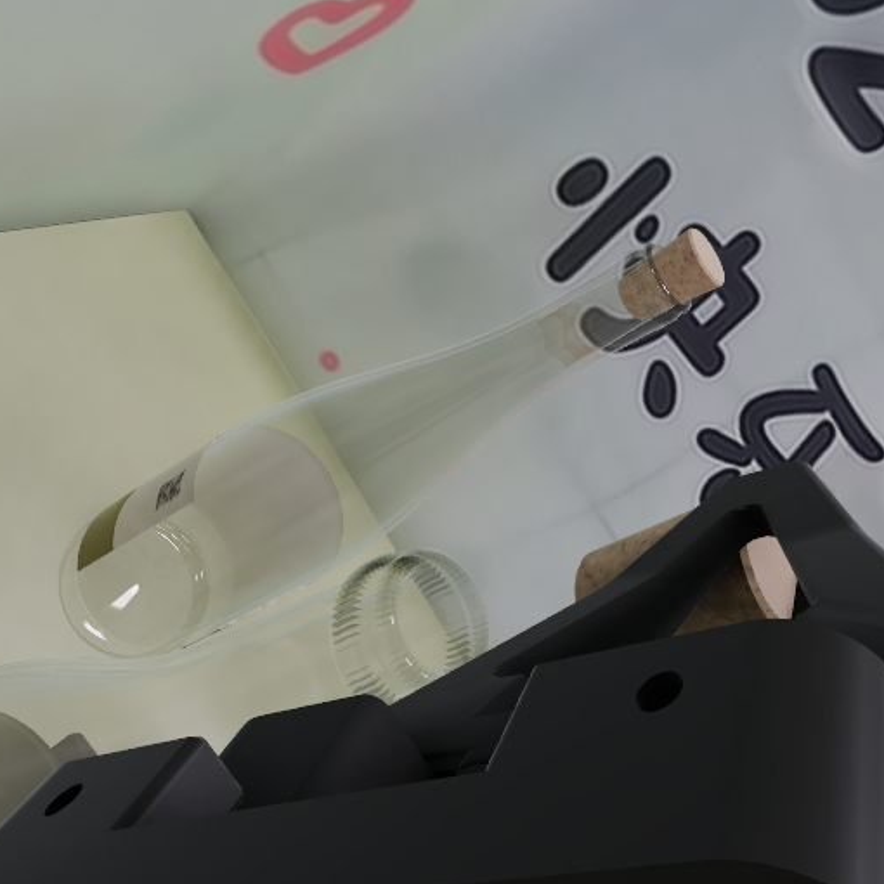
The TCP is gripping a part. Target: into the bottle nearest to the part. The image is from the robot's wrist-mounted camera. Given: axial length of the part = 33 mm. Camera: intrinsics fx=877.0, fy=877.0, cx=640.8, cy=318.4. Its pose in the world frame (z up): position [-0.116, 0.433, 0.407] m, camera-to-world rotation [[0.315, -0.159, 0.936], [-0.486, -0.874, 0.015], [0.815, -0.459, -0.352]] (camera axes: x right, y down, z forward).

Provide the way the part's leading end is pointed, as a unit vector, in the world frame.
[0.05, 0.12, -0.99]

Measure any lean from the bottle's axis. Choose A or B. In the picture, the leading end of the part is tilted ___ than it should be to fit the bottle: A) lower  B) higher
B

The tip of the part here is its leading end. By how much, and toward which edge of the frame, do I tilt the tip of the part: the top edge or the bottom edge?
7° toward the bottom edge

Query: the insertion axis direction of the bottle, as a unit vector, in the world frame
[0.00, 0.00, -1.00]

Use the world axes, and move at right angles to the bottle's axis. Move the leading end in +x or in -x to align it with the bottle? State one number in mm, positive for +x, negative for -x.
3.4

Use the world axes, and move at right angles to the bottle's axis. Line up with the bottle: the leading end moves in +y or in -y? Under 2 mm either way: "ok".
+y

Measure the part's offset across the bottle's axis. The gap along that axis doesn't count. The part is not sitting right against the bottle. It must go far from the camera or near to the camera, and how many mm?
Far from the camera, by 1.4 mm.
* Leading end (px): (599, 600)
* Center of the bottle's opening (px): (444, 616)
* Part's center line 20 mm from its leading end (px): (700, 574)
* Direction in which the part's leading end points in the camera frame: [-0.85, 0.35, 0.40]
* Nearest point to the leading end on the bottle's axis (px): (584, 551)
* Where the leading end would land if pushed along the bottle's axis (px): (455, 663)
